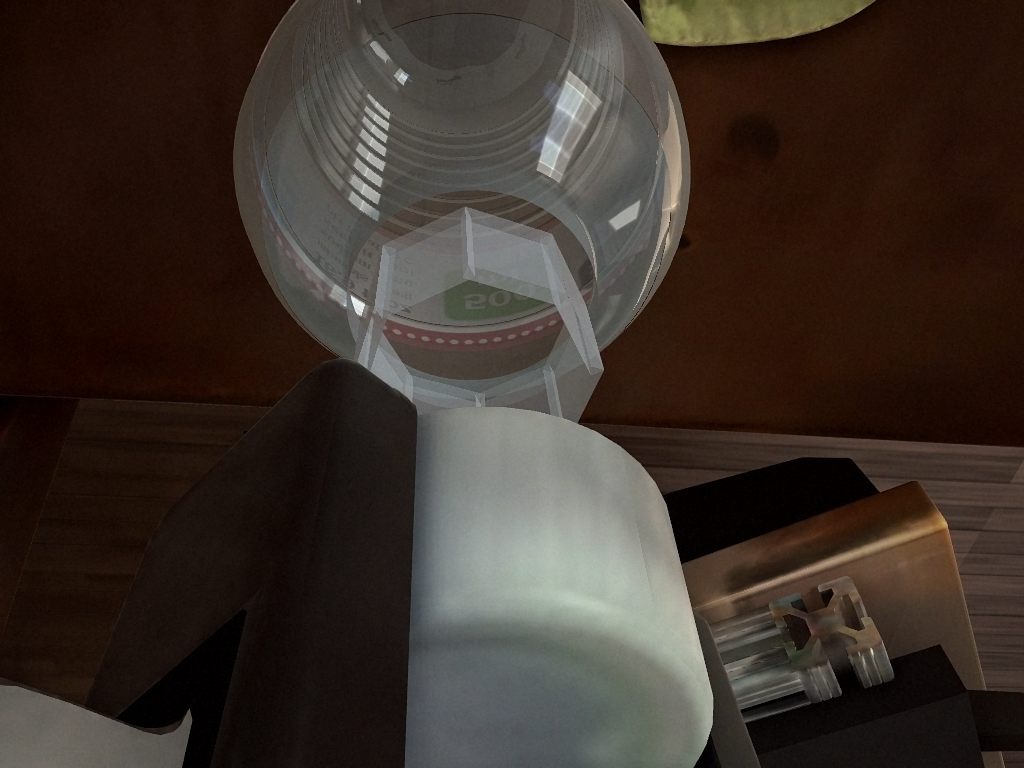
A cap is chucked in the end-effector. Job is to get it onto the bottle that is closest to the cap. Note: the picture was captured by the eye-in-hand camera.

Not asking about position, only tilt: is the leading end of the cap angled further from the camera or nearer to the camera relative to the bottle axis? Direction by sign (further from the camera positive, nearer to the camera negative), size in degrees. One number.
-1.1
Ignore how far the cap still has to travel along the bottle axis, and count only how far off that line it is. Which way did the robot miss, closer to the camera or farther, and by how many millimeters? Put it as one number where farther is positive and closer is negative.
+2.7 mm
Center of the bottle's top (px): (475, 379)
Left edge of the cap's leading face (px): (291, 562)
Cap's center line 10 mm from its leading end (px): (484, 662)
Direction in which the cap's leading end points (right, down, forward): [-0.05, -0.59, 0.80]
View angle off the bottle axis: 34.8°
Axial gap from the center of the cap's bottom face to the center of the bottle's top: 20.3 mm
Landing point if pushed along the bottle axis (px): (474, 401)
